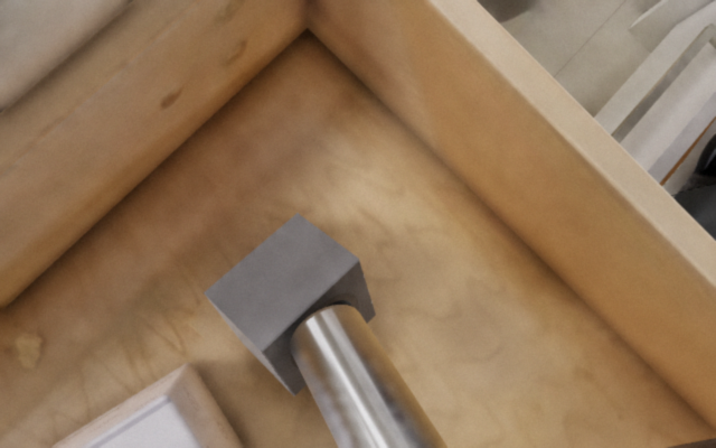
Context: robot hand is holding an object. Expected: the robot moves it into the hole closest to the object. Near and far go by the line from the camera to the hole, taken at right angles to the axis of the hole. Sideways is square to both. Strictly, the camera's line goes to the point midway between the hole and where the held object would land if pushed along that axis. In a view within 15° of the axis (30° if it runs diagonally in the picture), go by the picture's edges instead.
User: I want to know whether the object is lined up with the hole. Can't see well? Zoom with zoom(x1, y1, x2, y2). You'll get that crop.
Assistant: zoom(220, 168, 500, 448)
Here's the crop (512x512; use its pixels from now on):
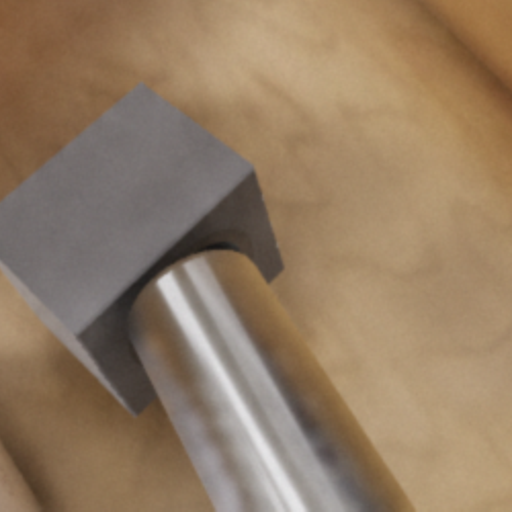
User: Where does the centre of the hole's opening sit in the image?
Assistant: [193, 298]
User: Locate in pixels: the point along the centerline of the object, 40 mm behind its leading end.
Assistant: [298, 484]
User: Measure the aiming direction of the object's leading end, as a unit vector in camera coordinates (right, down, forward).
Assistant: [-0.46, -0.60, 0.65]
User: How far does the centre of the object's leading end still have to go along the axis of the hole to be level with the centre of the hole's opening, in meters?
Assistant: 0.0061 m
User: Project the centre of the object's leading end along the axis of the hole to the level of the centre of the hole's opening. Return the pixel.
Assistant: [168, 277]
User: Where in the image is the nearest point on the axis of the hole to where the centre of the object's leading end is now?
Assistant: [215, 317]
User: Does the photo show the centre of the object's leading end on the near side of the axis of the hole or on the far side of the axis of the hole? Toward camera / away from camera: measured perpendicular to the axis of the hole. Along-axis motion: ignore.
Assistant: Near side
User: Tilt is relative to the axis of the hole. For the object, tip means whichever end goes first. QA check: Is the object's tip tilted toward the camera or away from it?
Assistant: The tip is tilted 7° away from the camera.
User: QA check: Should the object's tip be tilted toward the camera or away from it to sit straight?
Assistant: The tip should be tilted 7° toward the camera.
